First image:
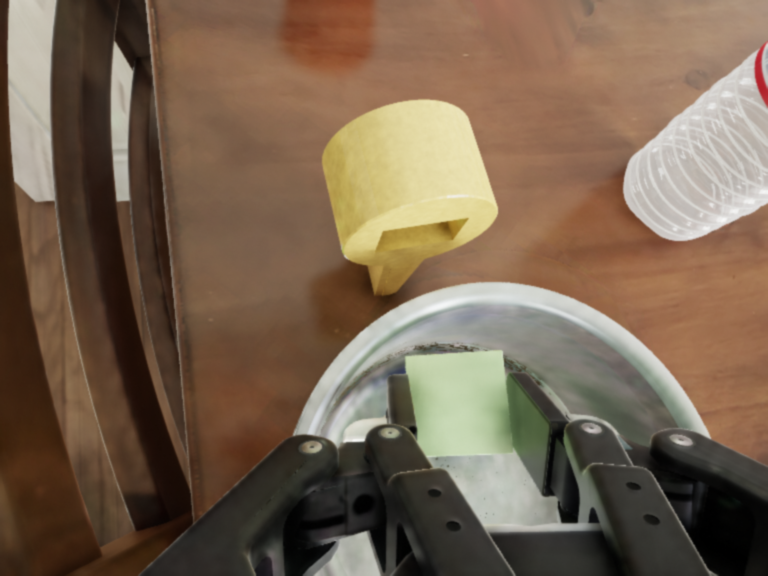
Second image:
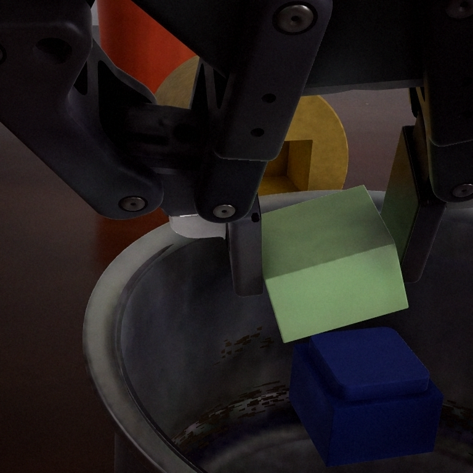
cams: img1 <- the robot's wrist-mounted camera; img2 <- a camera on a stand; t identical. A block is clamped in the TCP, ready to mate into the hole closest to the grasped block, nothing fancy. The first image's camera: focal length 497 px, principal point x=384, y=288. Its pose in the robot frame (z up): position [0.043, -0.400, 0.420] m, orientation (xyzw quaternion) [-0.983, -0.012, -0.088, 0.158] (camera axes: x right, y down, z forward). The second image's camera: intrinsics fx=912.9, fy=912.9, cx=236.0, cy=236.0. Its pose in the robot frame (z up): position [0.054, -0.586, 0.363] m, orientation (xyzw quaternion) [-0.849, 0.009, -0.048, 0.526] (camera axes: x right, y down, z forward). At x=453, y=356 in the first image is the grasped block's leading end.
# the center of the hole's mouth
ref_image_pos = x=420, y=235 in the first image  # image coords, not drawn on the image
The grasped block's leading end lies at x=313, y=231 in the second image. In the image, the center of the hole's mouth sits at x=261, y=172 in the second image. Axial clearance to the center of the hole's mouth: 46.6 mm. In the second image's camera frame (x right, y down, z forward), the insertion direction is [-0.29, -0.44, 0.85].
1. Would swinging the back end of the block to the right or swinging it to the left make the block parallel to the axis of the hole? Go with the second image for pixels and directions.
right
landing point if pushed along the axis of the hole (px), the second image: x=258, y=165
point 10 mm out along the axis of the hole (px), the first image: x=427, y=260
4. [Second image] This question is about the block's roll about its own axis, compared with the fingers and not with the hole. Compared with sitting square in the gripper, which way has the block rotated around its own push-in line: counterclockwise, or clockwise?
It has rotated counterclockwise, by 11.7 degrees.
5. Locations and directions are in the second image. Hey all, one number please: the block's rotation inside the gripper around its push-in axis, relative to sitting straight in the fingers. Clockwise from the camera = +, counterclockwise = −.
-11.7°
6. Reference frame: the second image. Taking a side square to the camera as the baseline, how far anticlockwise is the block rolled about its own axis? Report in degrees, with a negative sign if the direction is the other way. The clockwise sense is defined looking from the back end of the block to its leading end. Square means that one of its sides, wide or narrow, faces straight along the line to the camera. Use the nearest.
-5.5
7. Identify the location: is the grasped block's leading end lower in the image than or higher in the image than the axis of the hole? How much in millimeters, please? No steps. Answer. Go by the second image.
higher, 2.6 mm
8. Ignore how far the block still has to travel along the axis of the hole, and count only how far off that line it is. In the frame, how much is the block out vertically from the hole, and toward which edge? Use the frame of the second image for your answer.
2.6 mm, toward the top edge
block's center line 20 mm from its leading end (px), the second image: x=328, y=269
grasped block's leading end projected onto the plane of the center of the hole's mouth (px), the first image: x=419, y=233
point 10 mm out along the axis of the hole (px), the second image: x=271, y=185
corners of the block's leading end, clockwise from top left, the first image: x=404, y=356, x=502, y=349, x=498, y=357, x=411, y=362
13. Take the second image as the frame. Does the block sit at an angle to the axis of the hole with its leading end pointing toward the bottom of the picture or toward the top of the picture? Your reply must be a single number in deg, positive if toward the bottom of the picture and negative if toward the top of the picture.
-1.3
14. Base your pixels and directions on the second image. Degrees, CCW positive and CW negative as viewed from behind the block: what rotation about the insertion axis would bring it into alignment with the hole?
-19.1°
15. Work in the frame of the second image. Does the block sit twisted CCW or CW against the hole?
It sits twisted 19.1° CCW.
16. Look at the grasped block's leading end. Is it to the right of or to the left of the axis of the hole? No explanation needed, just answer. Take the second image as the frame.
left
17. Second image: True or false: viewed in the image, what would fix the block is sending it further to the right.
True
